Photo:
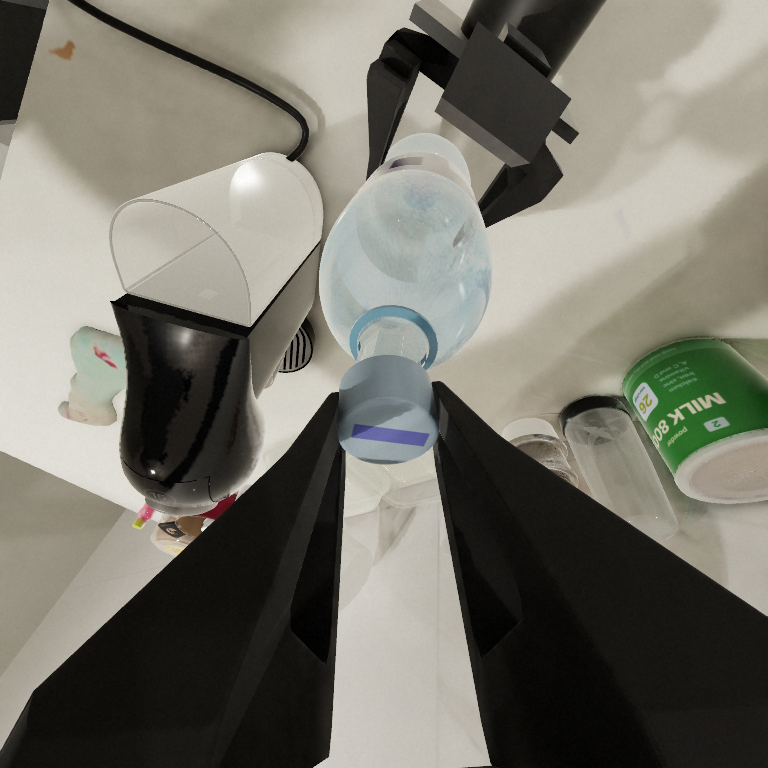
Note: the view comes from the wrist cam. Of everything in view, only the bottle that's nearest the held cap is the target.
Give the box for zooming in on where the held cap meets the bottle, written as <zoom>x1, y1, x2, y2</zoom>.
<zoom>320, 290, 480, 450</zoom>
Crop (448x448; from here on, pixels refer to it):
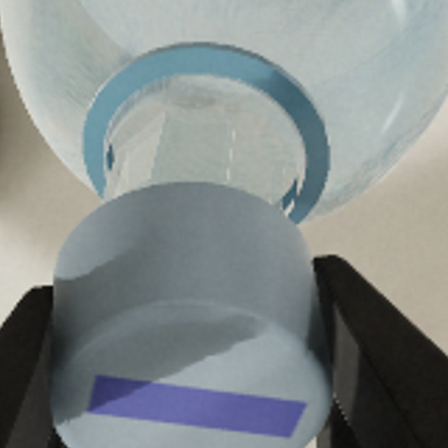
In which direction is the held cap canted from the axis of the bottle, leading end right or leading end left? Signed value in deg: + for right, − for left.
-9
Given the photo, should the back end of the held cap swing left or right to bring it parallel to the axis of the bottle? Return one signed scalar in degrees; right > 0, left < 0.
-9
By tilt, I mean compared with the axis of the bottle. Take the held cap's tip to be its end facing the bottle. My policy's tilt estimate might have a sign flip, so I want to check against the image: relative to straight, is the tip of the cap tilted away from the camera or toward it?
The tip is tilted away from the camera.
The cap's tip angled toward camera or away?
away
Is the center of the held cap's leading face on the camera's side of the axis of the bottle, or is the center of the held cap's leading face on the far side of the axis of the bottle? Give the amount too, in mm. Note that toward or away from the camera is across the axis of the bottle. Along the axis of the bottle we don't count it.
camera's side, 2.1 mm
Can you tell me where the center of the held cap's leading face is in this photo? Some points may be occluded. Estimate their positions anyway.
(184, 286)
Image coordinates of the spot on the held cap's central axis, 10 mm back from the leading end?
(188, 354)
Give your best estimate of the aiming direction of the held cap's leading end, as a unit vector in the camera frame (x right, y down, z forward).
[-0.04, -0.66, 0.75]
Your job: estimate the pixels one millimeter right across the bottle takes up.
8.5
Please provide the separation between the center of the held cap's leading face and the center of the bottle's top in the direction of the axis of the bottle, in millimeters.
7.7 mm
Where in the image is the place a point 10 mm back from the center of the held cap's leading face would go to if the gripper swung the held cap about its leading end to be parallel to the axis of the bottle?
(172, 354)
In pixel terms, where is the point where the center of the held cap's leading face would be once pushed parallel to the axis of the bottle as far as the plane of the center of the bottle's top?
(192, 241)
